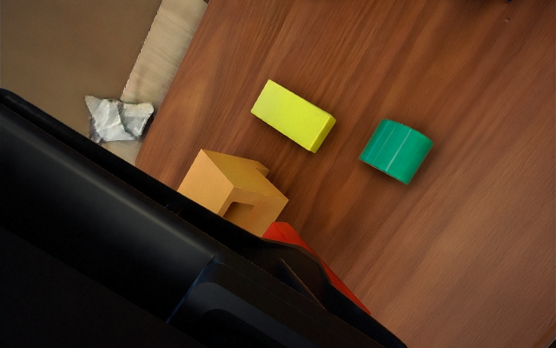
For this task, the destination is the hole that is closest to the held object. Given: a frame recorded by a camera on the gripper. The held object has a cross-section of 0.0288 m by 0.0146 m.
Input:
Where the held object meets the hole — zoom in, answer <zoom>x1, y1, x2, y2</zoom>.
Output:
<zoom>180, 150, 310, 280</zoom>
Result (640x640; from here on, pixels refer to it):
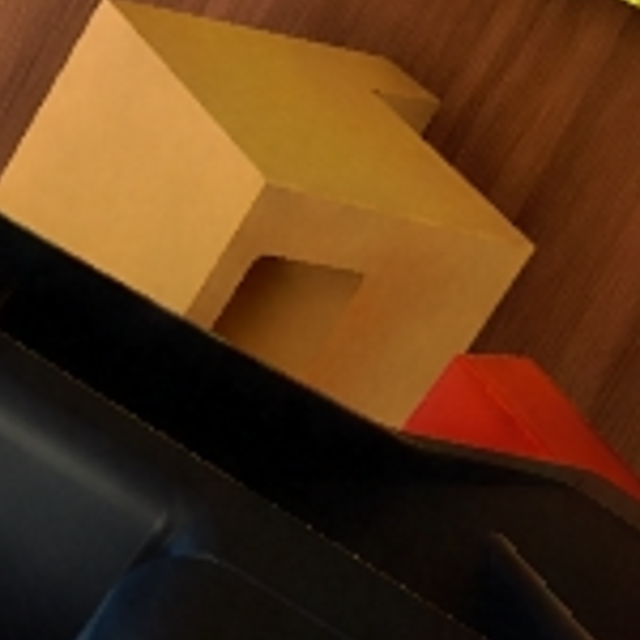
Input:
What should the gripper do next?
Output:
Swing the held object's rear end 5.6° toward the camera, pivoting on its leading end. Shift the held object 10.6 mm left and 8.3 mm toward the camera. Then push it straight in.
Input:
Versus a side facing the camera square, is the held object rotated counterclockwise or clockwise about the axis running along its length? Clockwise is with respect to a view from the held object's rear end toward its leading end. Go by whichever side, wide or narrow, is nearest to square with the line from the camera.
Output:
Counterclockwise
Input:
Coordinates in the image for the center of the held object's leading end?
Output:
(421, 445)
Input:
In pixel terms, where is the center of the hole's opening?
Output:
(245, 374)
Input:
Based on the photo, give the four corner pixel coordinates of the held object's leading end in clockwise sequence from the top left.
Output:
(453, 347), (528, 351), (393, 532), (311, 543)
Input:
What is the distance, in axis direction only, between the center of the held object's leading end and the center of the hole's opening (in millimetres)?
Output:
17.3
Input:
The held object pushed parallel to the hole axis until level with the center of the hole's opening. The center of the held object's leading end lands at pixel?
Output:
(342, 349)
